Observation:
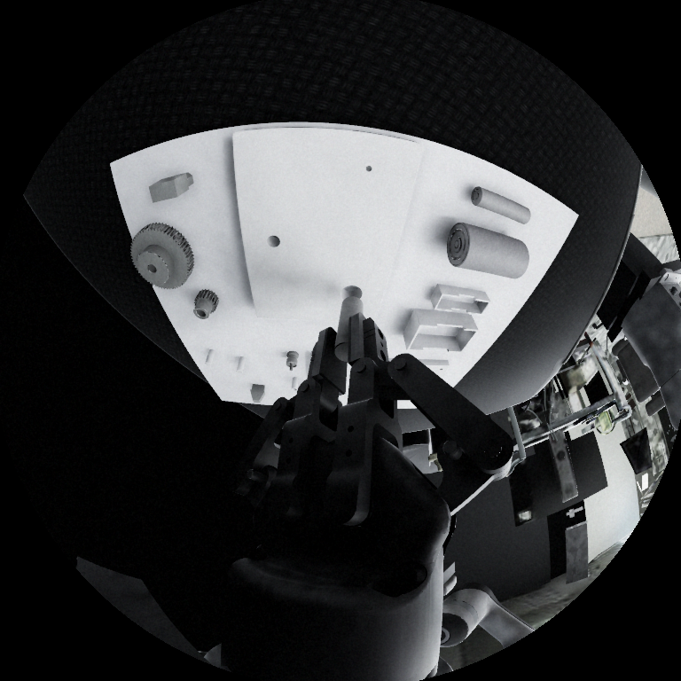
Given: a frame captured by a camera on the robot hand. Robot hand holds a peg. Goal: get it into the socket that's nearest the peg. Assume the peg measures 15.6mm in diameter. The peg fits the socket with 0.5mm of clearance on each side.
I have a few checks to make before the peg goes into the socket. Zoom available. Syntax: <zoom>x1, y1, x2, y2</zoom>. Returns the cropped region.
<zoom>270, 230, 430, 390</zoom>
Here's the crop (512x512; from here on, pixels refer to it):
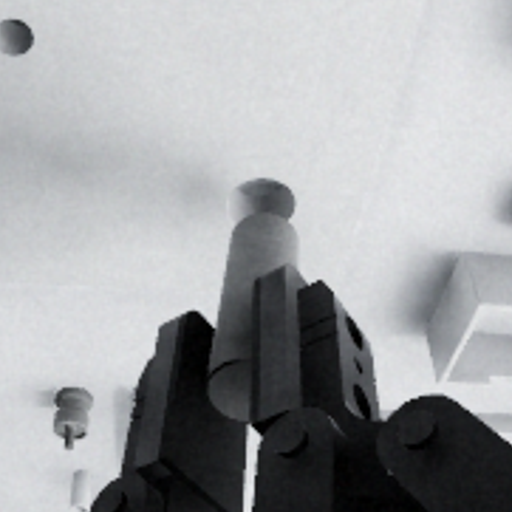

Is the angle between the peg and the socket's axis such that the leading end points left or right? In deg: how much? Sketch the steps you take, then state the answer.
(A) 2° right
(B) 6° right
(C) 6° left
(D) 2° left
Leading end at (264, 241)
30 mm back along its center line: (256, 325)
If it were straight, that would be at (272, 345)
The difference has a component of 14.6 px left
At about 5.07 px/mm, that's 14.6 / 5.07 = 2.9 mm
Its rear end leans asin(2.9 / 30) = 6° that way, so its leading end points right
So: B

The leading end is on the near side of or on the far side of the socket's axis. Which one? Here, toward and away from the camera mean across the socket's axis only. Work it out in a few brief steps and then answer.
Leading end at (264, 241), socket at (261, 205)
Gap along the axis ≈ 16.6 mm
Pushed straight in, it lands at (261, 194)
Its miss has a component of 11.4 px to the near side
Scale that way ≈ 3.12 px/mm
Offset = 11.4 / 3.12 = 3.7 mm
So: Near side

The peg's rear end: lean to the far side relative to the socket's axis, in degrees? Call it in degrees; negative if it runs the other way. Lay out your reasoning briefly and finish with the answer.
Leading end at (264, 241)
30 mm back along its center line: (256, 325)
If it were straight, that would be at (272, 345)
The difference has a component of 18.3 px to the near side
At about 3.22 px/mm, that's 18.3 / 3.22 = 5.7 mm
Its rear end leans asin(5.7 / 30) = 11° that way, so its leading end points to the far side
So: -11

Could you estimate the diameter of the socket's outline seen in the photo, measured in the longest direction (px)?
69

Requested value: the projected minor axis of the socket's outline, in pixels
52

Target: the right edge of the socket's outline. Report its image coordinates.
(295, 203)

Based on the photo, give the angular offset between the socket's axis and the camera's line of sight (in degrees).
41

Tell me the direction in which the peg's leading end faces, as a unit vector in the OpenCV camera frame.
[0.10, -0.66, 0.75]
